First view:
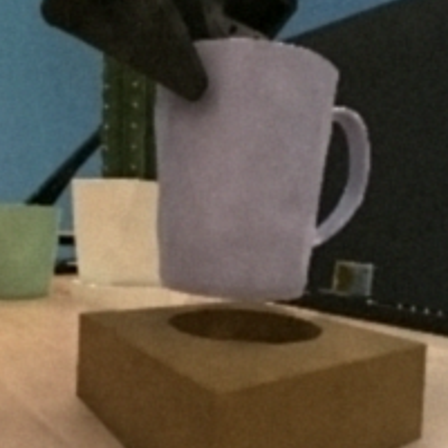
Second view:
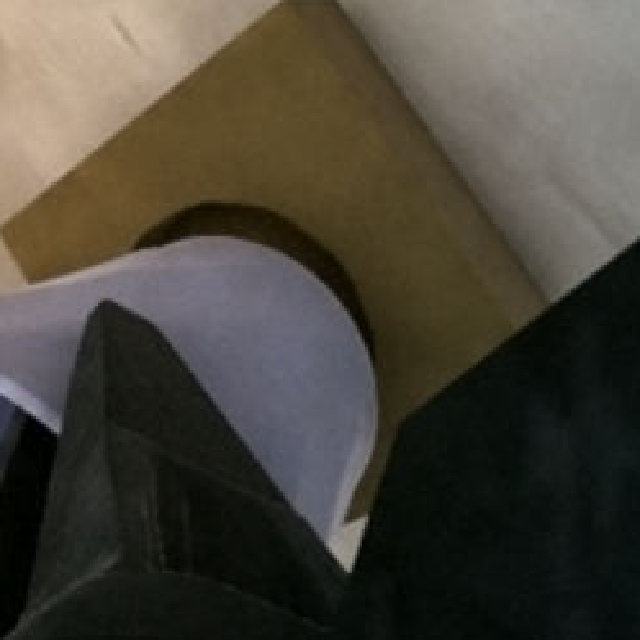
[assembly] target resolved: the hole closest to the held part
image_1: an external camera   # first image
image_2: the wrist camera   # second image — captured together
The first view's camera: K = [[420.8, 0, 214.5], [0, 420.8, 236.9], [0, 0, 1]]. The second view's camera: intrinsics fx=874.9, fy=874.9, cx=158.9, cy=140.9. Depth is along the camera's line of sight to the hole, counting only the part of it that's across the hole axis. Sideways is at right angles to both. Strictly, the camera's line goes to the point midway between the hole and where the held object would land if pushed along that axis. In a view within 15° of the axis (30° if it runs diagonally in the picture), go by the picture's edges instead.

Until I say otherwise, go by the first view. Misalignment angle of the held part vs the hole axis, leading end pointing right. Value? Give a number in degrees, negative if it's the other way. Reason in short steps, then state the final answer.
Leading end at [230, 287]
50 mm back along its center line: [237, 183]
If it were straight, that would be at [235, 183]
The difference has a component of 2.2 px right
At about 2.08 px/mm, that's 2.2 / 2.08 = 1.1 mm
Its back end leans asin(1.1 / 50) = 1° that way, so its leading end points left
=> -1

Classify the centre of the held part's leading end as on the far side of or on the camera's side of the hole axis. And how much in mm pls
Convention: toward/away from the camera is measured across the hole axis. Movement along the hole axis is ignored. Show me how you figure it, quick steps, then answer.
The first view: leading end at [230, 287], hole at [244, 323]
The second view: leading end at [235, 377], hole at [234, 339]
Let g be the gap along the axis, d the offset away from the first view's camera, and s the offset to the right in the first view
s ≈ -7.6 mm
In the first view it looks 16.7 mm out along the axis: 0.98 g + 0.21 d = 16.7
In the second view it looks 6.9 mm across the axis (down is positive): 0.67 d - 0.74 s = 6.9
Solving: g = 16.6 mm, d = 1.9 mm
=> far side, 1.9 mm
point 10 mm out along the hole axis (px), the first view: [245, 302]
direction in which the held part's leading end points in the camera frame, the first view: [-0.07, 1.00, 0.03]
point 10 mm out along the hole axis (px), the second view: [218, 353]
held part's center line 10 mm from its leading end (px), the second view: [217, 393]
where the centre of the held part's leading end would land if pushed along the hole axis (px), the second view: [261, 353]
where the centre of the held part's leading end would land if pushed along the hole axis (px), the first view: [228, 321]
